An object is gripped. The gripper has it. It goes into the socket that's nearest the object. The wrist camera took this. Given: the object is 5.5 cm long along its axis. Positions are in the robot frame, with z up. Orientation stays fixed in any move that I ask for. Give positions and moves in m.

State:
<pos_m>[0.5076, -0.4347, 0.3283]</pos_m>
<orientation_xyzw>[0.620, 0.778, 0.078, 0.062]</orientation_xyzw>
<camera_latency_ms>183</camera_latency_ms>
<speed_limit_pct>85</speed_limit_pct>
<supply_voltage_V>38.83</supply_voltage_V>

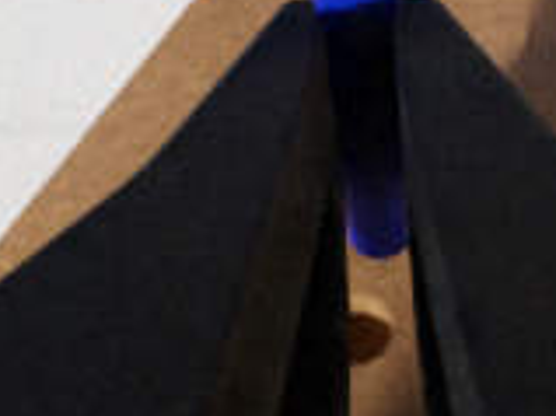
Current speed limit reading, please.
85%
